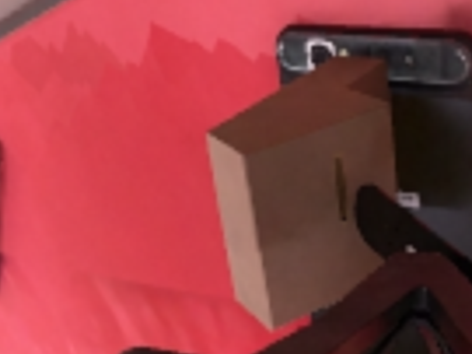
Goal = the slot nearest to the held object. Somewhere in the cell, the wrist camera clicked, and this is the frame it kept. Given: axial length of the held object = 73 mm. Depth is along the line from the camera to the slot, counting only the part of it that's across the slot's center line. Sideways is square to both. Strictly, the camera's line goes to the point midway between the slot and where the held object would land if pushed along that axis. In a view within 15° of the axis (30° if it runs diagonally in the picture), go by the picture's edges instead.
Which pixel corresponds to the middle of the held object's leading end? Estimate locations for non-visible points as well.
(356, 202)

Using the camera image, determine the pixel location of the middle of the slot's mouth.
(341, 189)

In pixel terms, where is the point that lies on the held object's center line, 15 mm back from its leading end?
(388, 229)

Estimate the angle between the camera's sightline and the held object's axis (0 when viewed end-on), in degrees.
45

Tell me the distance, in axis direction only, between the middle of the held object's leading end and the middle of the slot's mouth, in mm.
3.5

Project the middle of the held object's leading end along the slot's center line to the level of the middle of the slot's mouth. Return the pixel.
(348, 197)

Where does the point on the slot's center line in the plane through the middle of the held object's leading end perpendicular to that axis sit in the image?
(349, 194)

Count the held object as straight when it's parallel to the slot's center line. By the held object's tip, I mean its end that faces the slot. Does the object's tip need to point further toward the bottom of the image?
Yes

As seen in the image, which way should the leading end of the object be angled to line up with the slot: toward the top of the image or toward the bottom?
bottom

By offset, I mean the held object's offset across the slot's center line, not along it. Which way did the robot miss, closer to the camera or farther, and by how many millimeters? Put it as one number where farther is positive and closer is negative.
+3.6 mm

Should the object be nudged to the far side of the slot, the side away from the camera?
No
